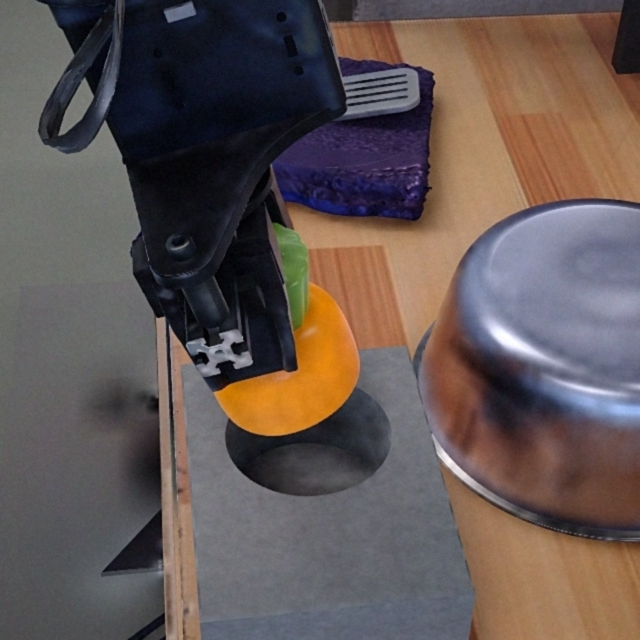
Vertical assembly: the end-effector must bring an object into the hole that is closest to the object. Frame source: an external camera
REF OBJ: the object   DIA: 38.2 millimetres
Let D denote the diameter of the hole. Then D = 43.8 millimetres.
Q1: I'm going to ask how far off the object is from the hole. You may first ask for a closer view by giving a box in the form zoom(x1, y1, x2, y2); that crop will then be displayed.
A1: zoom(130, 250, 490, 610)
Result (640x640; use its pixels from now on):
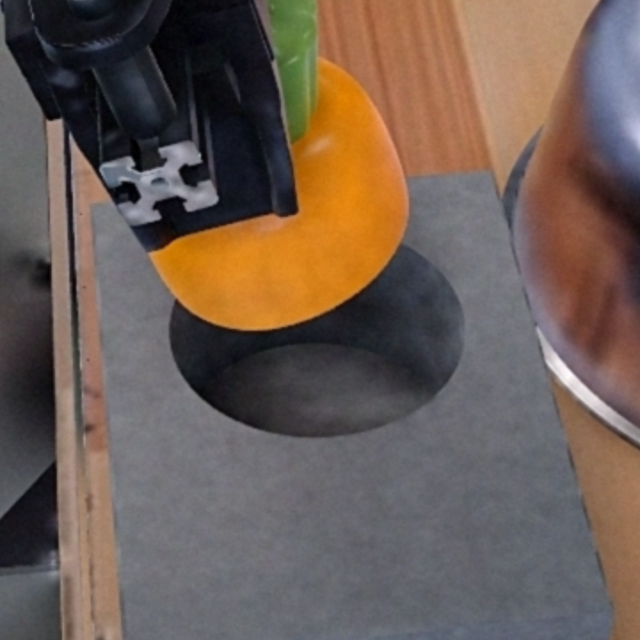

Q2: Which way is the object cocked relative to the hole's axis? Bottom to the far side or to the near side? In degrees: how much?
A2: 5° to the far side

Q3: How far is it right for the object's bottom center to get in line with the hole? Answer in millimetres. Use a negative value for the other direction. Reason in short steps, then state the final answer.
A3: Bottom at (285, 231), hole at (317, 326)
Gap along the axis ≈ 14.3 mm
Pushed straight in, it lands at (285, 300)
Its miss has a component of 31.8 px left
Scale that way ≈ 6.73 px/mm
Offset = 31.8 / 6.73 = 4.7 mm
Final answer: 4.7

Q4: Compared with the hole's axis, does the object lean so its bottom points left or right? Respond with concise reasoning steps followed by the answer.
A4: Bottom at (285, 231)
10 mm back along its center line: (266, 186)
If it were straight, that would be at (285, 180)
The difference has a component of 19.1 px left
At about 7.03 px/mm, that's 19.1 / 7.03 = 2.7 mm
Its top leans asin(2.7 / 10) = 16° that way, so its bottom points right
Final answer: Right

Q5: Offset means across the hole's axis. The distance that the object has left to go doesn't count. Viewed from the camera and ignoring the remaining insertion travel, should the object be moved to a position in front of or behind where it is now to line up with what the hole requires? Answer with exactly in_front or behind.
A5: in_front

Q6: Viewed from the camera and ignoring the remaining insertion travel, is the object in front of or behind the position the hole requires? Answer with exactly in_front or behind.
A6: behind

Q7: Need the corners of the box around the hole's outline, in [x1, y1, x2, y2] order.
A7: [169, 224, 465, 437]

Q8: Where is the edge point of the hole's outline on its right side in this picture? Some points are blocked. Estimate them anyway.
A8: (465, 326)

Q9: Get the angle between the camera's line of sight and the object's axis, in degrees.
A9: 44

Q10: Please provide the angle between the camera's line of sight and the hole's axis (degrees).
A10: 43
